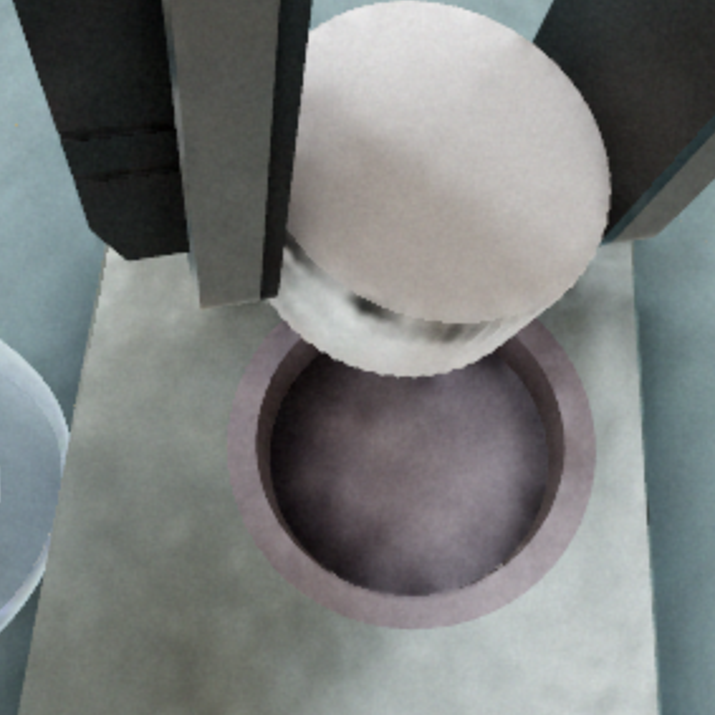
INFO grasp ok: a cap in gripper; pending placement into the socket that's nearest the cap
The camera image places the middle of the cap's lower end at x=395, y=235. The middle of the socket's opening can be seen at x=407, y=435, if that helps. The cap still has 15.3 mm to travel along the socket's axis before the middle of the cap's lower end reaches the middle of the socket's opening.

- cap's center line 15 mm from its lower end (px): x=438, y=155
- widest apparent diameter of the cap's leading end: 301 px
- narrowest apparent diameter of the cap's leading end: 265 px
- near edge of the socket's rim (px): x=406, y=595
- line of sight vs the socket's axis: 13°
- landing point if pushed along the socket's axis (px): x=395, y=294
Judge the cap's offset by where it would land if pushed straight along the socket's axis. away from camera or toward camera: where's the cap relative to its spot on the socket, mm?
away from camera, 18 mm
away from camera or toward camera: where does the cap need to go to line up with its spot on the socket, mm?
toward camera, 18 mm
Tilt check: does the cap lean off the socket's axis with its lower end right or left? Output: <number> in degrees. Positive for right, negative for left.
-15
